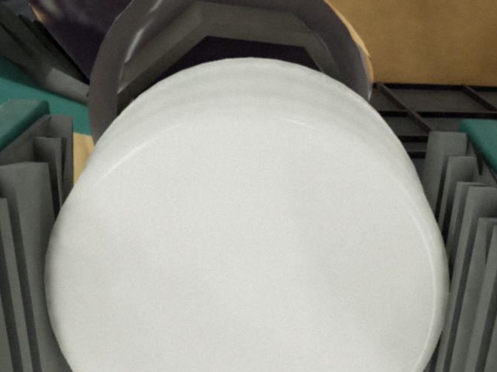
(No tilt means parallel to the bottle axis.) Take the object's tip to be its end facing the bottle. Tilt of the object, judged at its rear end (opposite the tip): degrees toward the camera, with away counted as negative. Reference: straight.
2°
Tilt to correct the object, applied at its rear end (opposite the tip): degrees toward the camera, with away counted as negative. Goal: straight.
-2°
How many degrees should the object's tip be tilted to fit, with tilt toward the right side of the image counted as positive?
-6°
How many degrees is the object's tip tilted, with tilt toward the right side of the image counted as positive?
6°
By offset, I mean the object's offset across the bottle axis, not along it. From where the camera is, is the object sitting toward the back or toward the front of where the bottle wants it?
back
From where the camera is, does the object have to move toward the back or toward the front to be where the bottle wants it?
front
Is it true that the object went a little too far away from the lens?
Yes
